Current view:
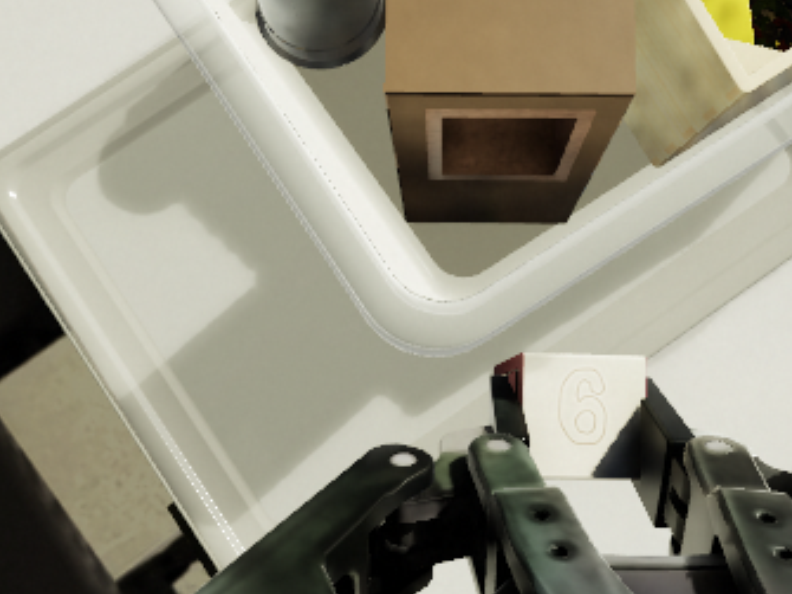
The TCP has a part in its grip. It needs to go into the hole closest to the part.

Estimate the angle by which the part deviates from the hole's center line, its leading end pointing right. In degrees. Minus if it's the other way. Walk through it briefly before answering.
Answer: Leading end at [564, 361]
20 mm back along its center line: [564, 438]
If it were straight, that would be at [564, 438]
The difference has a component of 0.2 px left
At about 3.98 px/mm, that's 0.2 / 3.98 = 0.1 mm
Its rear end leans asin(0.1 / 20) = 0° that way
=> 0
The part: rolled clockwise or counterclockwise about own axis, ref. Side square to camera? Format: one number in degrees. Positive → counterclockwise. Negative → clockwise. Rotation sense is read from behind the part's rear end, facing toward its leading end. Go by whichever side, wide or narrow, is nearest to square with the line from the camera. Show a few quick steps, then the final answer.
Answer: Across its leading end, its midline runs from [506, 359] to [619, 363]
Square to the camera, that would run from [505, 361] to [625, 360]
So it's rolled about 19° clockwise
=> -19
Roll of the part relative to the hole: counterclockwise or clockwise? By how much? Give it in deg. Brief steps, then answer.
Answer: Across its leading end, its midline runs from [506, 359] to [619, 363]
Matched to the hole, that would run from [505, 360] to [623, 362]
So it's rolled about 9° clockwise
=> clockwise, 9°
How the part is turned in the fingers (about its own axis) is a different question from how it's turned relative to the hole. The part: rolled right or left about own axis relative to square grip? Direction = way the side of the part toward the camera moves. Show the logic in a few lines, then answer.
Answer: Across its leading end, its midline runs from [506, 359] to [619, 363]
Square in the fingers, that would run from [505, 360] to [623, 362]
So it's rolled about 9° right
=> right
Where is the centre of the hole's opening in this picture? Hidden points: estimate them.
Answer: [503, 149]
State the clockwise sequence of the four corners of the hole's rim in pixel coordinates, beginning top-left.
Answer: [441, 117], [577, 118], [554, 175], [441, 174]
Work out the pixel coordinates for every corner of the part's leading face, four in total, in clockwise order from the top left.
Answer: [493, 366], [522, 351], [646, 355], [597, 369]
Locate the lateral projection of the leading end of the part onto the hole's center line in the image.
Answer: [502, 362]
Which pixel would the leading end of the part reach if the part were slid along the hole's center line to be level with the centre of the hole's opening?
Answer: [563, 143]
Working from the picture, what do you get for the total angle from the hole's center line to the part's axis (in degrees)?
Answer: 1°
